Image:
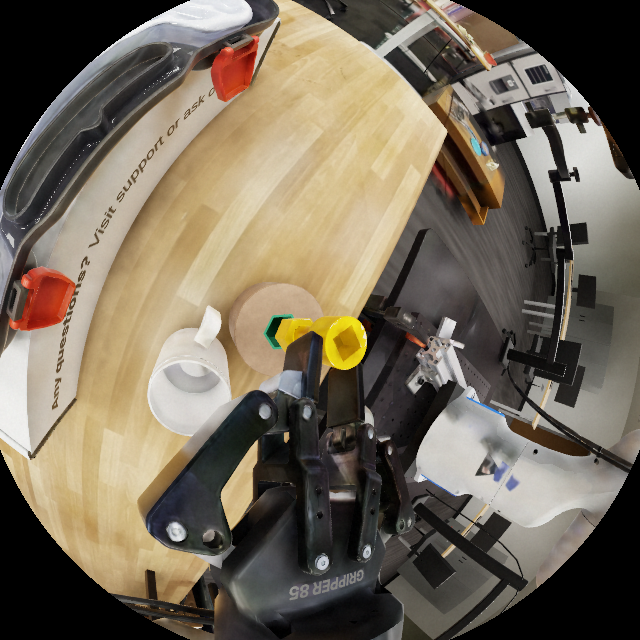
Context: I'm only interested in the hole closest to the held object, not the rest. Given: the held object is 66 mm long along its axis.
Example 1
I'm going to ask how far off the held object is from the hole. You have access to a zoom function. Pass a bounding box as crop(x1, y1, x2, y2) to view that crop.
crop(250, 270, 380, 400)
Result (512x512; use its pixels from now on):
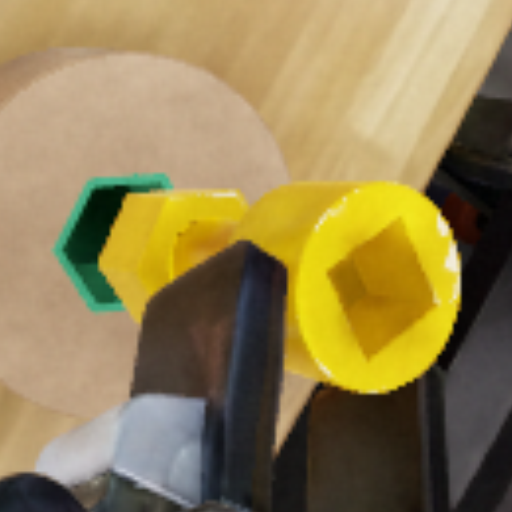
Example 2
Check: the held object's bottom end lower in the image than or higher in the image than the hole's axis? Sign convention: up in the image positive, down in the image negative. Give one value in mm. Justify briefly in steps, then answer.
Leading end at [165, 256], hole at [128, 243]
Gap along the axis ≈ 25.9 mm
Pushed straight in, it lands at [124, 229]
Its miss has a component of 14.9 px up in the image
Scale that way ≈ 4.46 px/mm
Offset = 14.9 / 4.46 = 3.3 mm
Answer: 3.3
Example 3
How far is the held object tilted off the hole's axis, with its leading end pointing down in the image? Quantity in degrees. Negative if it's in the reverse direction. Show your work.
Leading end at [165, 256]
50 mm back along its center line: [315, 280]
If it were straight, that would be at [283, 332]
The difference has a component of 45.3 px up in the image
At about 6.49 px/mm, that's 45.3 / 6.49 = 7.0 mm
Its rear end leans asin(7.0 / 50) = 8° that way, so its leading end points down in the image
Answer: 8
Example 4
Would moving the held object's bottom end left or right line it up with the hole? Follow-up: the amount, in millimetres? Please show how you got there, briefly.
Leading end at [165, 256], hole at [128, 243]
Gap along the axis ≈ 25.9 mm
Pushed straight in, it lands at [124, 229]
Its miss has a component of 3.9 px left
Scale that way ≈ 4.36 px/mm
Offset = 3.9 / 4.36 = 0.9 mm
Answer: Right, 0.9 mm
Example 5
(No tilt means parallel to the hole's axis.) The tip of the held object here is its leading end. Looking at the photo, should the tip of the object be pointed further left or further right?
It should be pointed further right.
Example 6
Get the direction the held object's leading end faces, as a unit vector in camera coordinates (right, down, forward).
[-0.54, -0.02, 0.84]
